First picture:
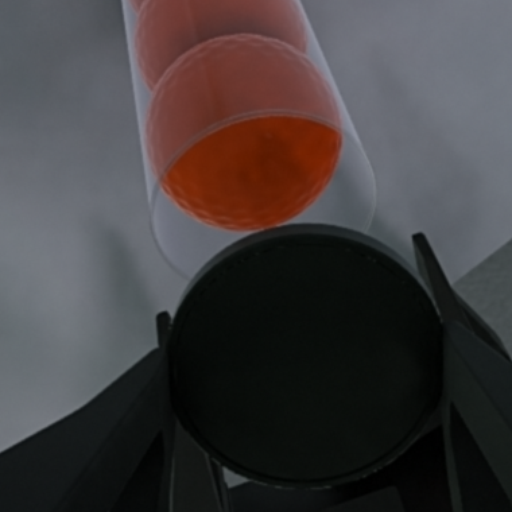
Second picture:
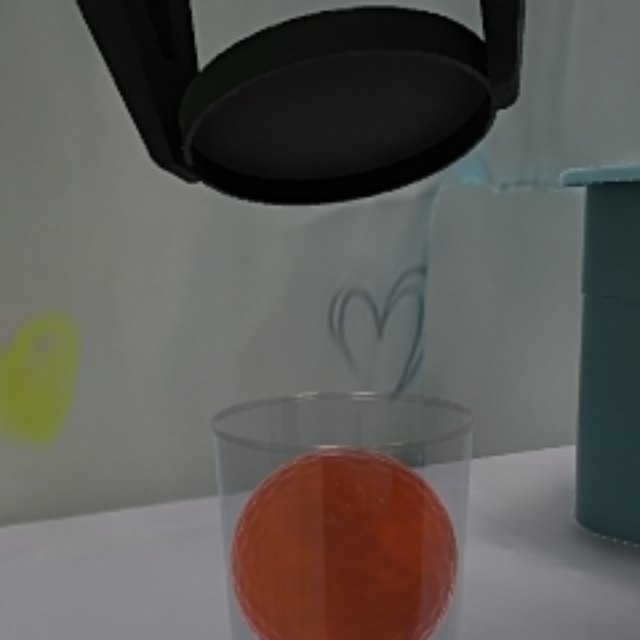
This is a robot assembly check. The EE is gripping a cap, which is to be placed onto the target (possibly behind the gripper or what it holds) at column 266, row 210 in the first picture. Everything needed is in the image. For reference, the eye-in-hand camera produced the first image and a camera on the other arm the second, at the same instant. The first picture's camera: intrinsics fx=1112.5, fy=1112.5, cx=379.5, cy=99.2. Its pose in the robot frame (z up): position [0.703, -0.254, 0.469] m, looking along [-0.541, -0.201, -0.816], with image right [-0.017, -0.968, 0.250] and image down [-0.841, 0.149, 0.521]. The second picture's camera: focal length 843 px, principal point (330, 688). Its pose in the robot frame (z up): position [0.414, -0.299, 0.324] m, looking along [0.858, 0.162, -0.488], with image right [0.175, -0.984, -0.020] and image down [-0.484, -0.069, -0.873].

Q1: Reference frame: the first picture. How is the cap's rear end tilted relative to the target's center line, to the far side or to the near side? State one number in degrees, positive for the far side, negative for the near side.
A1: -19
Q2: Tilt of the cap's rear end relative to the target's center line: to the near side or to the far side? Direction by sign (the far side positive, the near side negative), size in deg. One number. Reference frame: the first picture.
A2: -19
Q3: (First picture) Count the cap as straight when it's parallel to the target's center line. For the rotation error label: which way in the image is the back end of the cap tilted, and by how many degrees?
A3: Left, 7°
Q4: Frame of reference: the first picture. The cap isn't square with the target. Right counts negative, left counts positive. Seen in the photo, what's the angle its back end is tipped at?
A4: 7°
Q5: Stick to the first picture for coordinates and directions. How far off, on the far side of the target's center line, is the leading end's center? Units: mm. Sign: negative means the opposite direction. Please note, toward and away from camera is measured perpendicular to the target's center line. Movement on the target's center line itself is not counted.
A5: 0.2
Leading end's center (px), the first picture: (306, 352)
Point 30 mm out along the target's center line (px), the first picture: (294, 311)
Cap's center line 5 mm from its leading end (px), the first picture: (307, 366)
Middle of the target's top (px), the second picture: (342, 415)
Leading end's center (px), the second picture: (340, 141)
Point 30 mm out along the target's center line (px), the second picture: (340, 218)
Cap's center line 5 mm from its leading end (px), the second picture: (335, 105)
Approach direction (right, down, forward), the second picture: [0.02, 0.87, 0.49]
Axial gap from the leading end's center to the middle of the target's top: 40.3 mm
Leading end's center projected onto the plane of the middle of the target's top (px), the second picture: (343, 415)
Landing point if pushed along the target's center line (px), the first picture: (267, 210)
